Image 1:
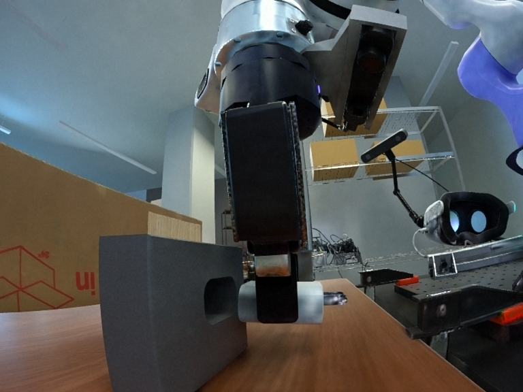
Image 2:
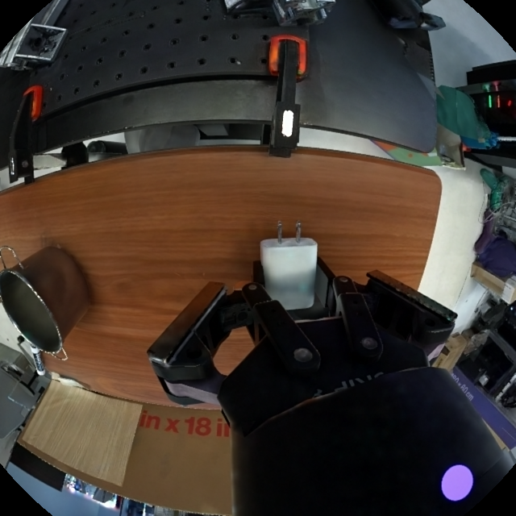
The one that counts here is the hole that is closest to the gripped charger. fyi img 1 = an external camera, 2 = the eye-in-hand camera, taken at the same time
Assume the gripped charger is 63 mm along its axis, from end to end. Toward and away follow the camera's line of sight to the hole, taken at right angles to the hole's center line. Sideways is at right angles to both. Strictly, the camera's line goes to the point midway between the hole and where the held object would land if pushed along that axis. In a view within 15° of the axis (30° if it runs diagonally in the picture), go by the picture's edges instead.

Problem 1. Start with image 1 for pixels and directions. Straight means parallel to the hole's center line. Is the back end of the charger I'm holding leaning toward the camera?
No.
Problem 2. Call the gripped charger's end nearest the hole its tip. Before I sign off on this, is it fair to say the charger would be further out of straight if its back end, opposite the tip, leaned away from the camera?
Yes
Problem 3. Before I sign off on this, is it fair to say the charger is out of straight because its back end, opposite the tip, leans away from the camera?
Yes
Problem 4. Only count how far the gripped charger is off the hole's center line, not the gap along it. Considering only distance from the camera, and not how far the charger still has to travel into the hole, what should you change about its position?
Move it closer to the camera
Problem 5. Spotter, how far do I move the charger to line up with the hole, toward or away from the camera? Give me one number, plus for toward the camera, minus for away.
+24.7 mm
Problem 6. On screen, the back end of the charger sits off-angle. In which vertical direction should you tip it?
Up
